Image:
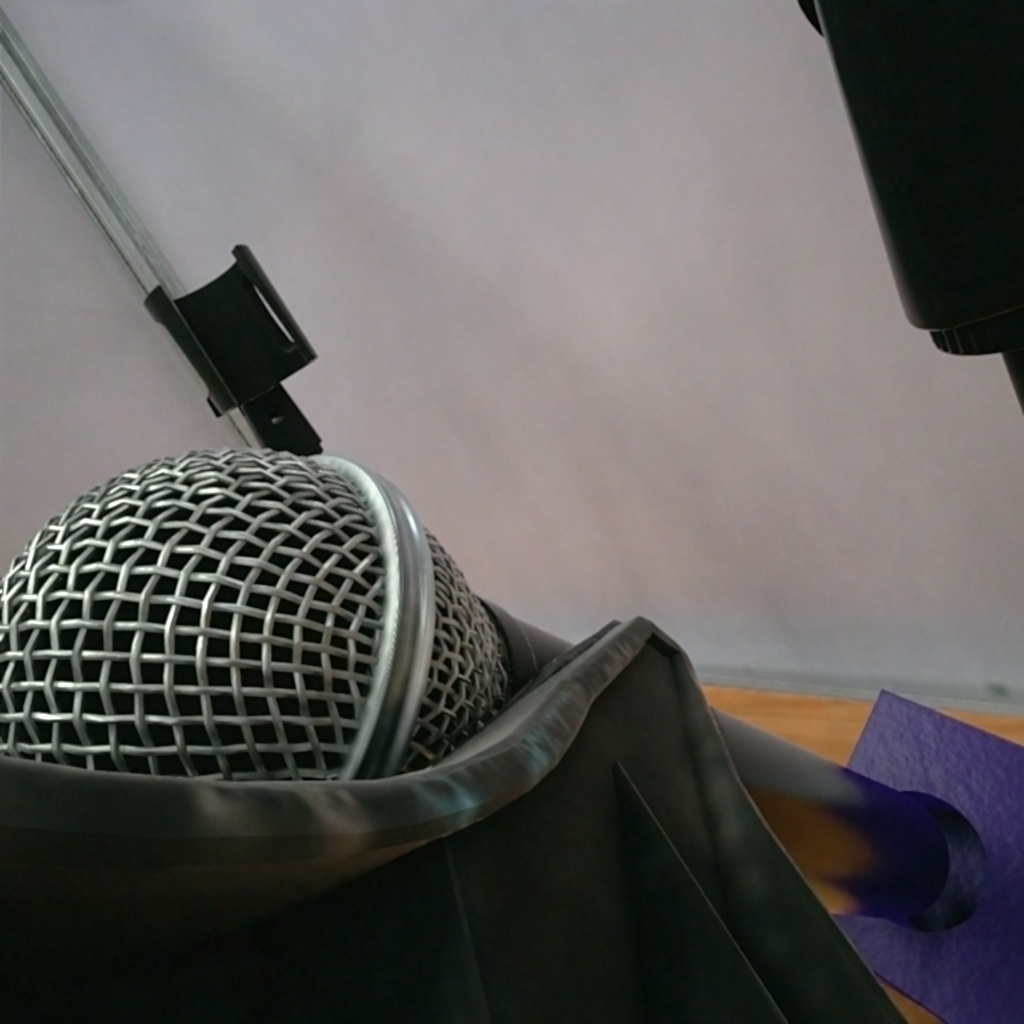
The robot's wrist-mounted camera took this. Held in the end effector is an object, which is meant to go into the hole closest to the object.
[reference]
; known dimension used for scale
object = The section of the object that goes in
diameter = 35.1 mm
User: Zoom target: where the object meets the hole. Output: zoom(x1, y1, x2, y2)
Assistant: zoom(624, 610, 1024, 1010)
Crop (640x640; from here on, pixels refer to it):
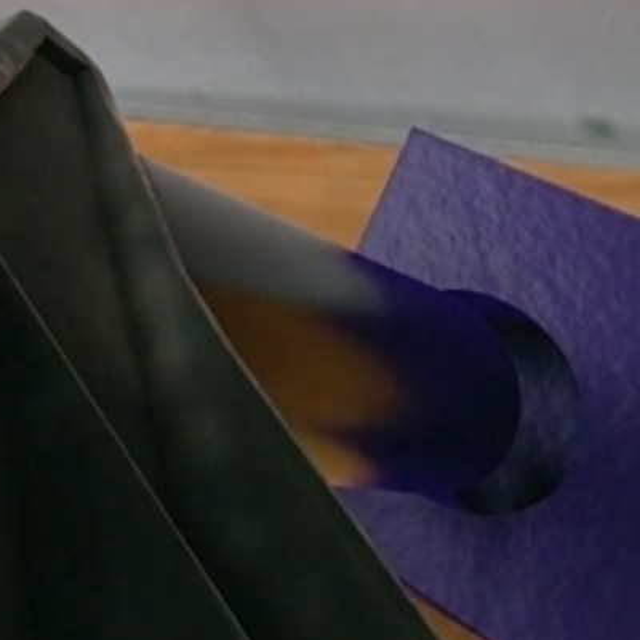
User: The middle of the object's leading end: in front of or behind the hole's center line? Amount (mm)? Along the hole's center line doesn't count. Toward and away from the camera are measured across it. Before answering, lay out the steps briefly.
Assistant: Leading end at x=414, y=385, hole at x=464, y=397
Gap along the axis ≈ 16.4 mm
Pushed straight in, it lands at x=444, y=399
Its miss has a component of 18.2 px away from the viewer
Scale that way ≈ 6.05 px/mm
Offset = 18.2 / 6.05 = 3.0 mm
Answer: 3.0 mm behind
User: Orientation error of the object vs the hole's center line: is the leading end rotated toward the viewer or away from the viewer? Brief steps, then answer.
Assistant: If it were straight, the object would be seen about 19° from end-on
It's seen about 18° from end-on
Its rear end leans 19 - 18 = 1° toward the viewer, so its leading end points away from the viewer
Answer: away
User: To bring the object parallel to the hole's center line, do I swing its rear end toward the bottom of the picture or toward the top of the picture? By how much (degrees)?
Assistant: 3° up
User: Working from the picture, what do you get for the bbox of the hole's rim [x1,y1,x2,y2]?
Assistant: [358, 289, 582, 514]
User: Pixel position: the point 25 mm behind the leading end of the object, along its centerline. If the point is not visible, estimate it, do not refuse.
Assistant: x=363, y=371
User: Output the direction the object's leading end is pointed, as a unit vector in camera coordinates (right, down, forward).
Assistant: [0.65, 0.38, 0.65]
